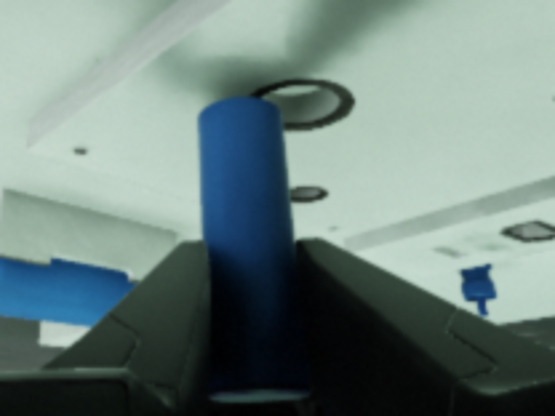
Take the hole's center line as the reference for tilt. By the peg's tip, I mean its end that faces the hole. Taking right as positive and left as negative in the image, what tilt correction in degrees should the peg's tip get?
2°

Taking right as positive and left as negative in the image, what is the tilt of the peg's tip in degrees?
-2°

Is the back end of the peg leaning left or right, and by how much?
Right, 2°

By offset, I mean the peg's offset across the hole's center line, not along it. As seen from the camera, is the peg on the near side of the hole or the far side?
near

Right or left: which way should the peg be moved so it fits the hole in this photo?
right

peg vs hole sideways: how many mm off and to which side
11 mm, left
